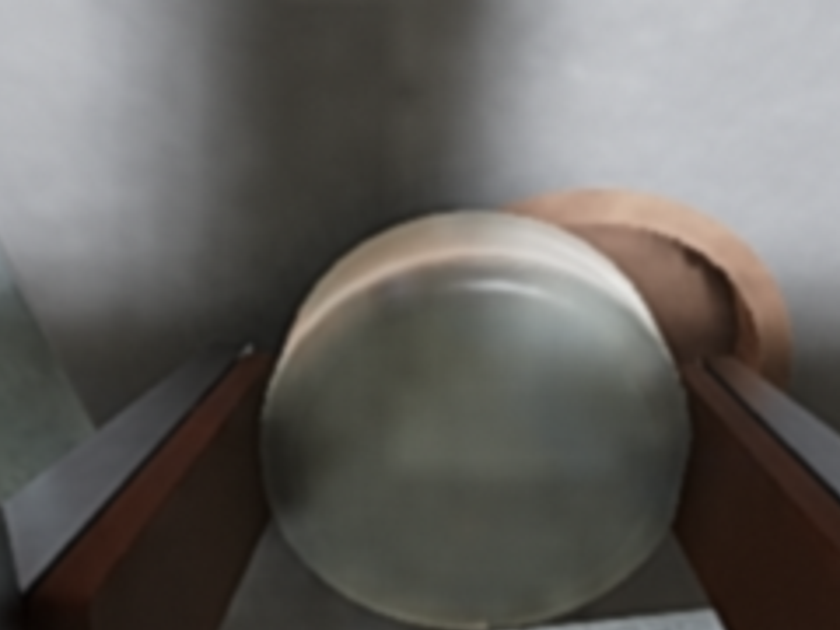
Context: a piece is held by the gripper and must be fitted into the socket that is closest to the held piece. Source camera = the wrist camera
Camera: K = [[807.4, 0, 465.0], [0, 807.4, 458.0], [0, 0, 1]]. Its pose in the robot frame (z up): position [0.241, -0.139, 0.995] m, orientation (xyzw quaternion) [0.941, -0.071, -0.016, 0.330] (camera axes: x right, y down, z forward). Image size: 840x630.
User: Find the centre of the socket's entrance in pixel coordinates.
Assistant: (575, 397)

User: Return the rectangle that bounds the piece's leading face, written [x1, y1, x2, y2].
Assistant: [284, 210, 659, 539]

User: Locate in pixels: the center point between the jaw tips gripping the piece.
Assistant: (472, 426)

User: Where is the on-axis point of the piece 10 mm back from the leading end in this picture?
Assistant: (475, 443)

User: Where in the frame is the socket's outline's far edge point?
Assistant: (587, 528)

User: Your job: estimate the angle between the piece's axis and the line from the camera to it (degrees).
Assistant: 29.1

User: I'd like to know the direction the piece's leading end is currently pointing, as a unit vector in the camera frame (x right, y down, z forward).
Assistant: [-0.02, -0.55, 0.83]

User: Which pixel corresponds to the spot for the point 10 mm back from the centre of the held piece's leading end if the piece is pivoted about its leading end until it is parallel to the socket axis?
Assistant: (475, 450)

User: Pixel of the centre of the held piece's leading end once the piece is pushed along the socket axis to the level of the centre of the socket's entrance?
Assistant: (471, 374)

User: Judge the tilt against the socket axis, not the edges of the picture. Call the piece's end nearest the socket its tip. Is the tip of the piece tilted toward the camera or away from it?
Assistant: away

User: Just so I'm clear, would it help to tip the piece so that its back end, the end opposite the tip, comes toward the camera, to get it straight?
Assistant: No

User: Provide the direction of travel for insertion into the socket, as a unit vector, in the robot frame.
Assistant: [0.00, 0.00, -1.00]

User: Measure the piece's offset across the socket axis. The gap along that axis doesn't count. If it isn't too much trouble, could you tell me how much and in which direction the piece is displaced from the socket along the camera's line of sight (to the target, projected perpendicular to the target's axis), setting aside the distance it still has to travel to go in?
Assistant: 5.2 mm toward the camera

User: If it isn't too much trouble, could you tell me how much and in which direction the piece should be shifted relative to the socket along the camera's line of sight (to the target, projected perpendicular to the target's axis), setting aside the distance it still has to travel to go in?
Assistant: 5.2 mm away from the camera

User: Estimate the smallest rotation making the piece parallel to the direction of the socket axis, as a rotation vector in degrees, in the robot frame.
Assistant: [5, -1, 0]

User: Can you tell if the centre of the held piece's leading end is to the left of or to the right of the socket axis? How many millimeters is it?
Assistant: 11.6 mm left

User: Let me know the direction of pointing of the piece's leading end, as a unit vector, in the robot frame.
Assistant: [-0.01, -0.09, -1.00]

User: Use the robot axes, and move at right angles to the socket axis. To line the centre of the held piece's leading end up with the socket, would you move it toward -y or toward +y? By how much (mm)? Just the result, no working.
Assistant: 5.1 mm -y
